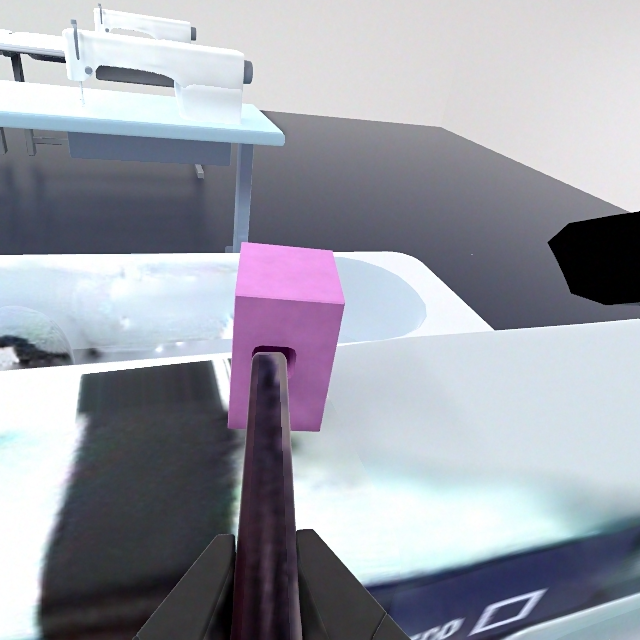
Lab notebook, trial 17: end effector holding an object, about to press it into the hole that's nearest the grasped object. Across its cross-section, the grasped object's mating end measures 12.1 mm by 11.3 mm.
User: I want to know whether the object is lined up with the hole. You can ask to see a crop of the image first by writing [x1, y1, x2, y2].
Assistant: [170, 250, 420, 500]
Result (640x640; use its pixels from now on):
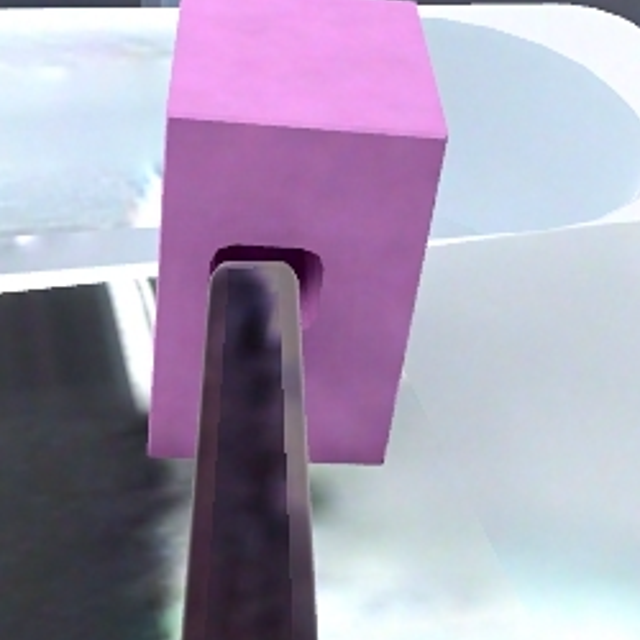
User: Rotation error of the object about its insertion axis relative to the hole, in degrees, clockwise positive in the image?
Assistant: -6
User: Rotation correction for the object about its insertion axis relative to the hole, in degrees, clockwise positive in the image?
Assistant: +6
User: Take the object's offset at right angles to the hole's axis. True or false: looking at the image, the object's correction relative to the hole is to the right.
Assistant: True
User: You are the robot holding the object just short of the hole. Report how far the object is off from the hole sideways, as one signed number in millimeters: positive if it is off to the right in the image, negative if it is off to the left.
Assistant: -1.4 mm
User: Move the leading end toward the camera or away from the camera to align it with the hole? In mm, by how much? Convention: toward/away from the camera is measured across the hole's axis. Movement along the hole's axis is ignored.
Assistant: away, 8.4 mm
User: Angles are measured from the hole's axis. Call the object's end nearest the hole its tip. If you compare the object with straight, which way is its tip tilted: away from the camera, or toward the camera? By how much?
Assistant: Toward the camera, 10 degrees
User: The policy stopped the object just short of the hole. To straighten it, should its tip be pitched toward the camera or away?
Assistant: Its tip should be pitched away from the camera.
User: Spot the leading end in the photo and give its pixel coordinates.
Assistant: [254, 283]
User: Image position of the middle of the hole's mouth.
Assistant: [264, 289]
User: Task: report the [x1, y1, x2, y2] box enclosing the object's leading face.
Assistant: [211, 254, 295, 312]
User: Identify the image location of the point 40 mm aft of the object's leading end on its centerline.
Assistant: [250, 573]
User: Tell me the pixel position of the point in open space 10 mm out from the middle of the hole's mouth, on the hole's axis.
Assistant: [264, 337]
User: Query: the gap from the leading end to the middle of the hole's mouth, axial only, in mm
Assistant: 9.7 mm
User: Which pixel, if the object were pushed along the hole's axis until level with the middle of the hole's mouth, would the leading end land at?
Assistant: [254, 239]
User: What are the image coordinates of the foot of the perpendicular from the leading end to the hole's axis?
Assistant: [264, 335]
